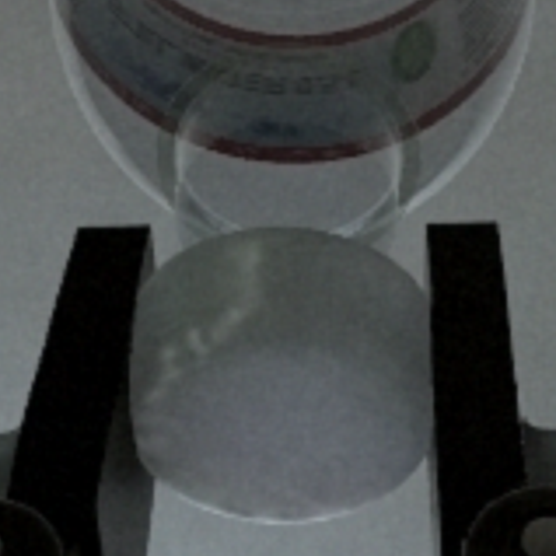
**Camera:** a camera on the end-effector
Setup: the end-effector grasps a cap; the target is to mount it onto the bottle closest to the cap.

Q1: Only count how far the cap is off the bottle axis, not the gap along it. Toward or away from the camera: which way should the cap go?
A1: Toward the camera
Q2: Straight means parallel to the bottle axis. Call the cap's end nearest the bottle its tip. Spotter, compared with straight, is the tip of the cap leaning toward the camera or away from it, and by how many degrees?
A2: Toward the camera, 7°
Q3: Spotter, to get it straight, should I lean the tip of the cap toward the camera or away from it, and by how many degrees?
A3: Away from the camera, 7°
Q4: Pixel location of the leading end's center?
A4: (283, 335)
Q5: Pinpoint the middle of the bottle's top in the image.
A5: (286, 217)
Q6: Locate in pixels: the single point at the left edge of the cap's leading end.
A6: (129, 330)
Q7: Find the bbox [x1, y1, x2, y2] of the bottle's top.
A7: [174, 121, 399, 305]
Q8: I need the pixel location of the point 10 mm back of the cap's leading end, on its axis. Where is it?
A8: (280, 419)
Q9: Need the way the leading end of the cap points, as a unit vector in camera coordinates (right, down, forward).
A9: [0.00, -0.64, 0.77]
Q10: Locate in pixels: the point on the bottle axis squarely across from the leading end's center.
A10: (282, 313)
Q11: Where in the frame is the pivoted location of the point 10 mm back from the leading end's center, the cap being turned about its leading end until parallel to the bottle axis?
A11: (280, 408)
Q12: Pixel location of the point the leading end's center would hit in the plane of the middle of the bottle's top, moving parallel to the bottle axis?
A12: (287, 238)
